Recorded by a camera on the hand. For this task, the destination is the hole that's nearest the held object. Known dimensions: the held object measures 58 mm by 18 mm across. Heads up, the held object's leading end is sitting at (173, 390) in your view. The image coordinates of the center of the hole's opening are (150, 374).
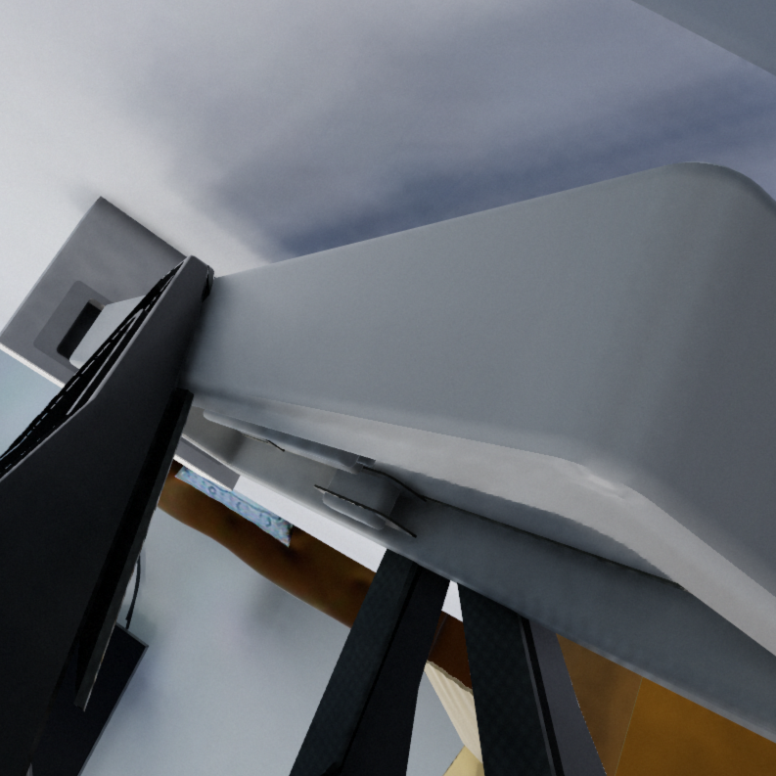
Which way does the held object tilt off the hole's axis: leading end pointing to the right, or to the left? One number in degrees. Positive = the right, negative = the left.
+1
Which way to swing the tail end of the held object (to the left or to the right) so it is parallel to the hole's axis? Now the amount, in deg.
1° right
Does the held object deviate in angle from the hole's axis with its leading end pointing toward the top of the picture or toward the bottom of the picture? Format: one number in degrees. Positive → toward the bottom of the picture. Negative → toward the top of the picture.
-1
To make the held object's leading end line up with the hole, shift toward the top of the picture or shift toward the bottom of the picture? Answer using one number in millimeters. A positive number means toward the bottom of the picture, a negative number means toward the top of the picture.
-3.6
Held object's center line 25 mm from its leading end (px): (203, 398)
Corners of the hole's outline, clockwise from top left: (91, 296), (238, 395), (208, 449), (54, 350)
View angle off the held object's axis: 17°
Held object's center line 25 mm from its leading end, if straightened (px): (204, 395)
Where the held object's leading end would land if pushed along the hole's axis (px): (140, 385)
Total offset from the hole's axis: 4.9 mm
